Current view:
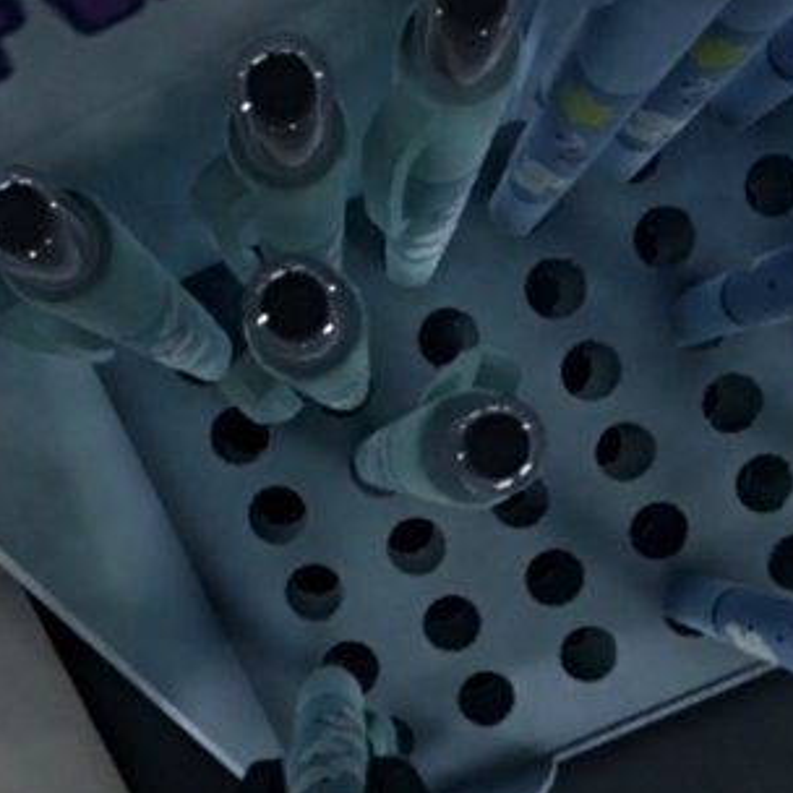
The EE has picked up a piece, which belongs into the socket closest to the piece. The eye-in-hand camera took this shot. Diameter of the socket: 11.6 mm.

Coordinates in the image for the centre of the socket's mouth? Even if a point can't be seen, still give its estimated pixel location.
(350, 668)
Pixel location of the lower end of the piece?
(331, 683)
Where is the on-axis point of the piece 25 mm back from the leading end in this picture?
(330, 712)
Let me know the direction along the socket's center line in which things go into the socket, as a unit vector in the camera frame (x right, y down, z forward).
[0.03, -0.14, 0.99]
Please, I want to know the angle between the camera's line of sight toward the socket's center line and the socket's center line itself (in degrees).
19
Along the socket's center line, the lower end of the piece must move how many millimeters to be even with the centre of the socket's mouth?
2.2 mm
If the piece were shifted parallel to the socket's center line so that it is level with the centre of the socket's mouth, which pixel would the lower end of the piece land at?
(331, 679)
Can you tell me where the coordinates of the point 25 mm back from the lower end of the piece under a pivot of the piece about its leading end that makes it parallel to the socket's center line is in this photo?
(328, 732)
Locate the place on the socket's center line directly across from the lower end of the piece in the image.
(350, 672)
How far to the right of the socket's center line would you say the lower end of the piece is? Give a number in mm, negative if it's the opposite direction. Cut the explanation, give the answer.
-3.7
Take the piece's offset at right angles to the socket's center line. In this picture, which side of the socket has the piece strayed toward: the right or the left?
It has strayed toward the left.
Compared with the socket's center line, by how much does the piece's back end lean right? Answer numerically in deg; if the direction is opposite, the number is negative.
+1
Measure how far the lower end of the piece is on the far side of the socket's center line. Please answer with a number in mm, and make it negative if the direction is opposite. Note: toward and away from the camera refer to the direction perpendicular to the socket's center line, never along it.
+2.3
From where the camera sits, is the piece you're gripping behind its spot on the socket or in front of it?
Behind
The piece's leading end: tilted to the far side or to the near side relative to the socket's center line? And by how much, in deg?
8° to the far side
